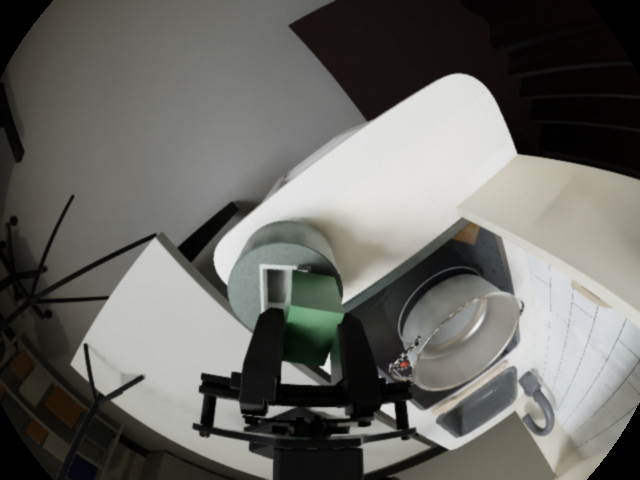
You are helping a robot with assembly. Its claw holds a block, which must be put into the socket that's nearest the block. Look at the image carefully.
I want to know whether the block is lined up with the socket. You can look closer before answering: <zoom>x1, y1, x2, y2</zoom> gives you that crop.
<zoom>250, 210, 420, 380</zoom>
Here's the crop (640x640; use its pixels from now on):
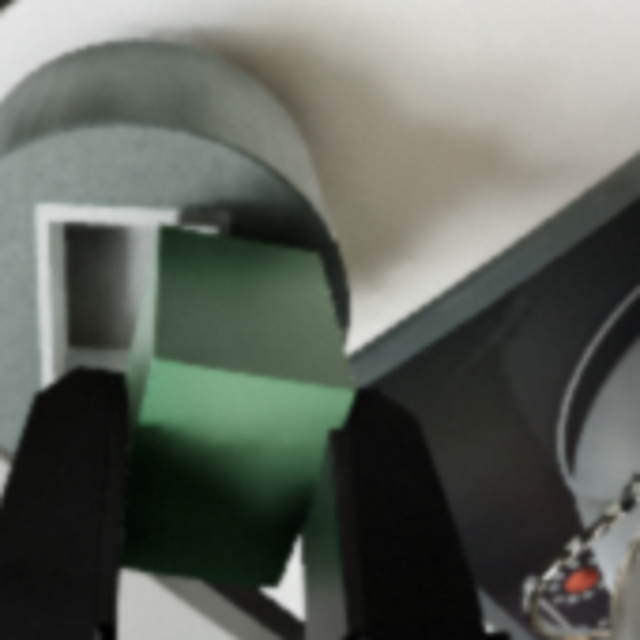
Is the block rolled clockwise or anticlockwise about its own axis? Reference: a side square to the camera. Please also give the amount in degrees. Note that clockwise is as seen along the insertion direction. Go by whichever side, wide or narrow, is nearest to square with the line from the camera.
clockwise, 15.4°
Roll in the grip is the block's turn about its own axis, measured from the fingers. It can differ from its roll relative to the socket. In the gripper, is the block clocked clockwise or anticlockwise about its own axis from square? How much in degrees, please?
clockwise, 7.0°
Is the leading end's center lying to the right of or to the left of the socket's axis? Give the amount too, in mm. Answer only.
right, 14 mm
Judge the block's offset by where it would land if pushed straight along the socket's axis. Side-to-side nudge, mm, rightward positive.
-14 mm
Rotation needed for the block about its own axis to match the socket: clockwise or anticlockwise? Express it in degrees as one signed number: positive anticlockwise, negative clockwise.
9.7
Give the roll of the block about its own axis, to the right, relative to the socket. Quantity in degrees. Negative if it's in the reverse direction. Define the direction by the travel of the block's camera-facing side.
9.7
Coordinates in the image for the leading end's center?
(213, 338)
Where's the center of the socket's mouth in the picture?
(130, 328)
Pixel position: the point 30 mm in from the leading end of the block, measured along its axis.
(220, 457)
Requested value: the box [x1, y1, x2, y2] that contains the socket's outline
[48, 220, 217, 421]
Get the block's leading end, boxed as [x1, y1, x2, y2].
[116, 222, 319, 436]
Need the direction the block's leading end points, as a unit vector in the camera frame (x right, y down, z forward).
[-0.08, -0.34, 0.94]
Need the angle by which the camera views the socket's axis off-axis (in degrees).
33.8°
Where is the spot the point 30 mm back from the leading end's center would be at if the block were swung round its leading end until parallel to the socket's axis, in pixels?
(220, 458)
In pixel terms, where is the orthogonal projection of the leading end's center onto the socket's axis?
(129, 342)
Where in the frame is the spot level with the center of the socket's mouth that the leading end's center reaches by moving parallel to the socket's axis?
(212, 324)
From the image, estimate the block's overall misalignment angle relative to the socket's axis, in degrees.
0.5°
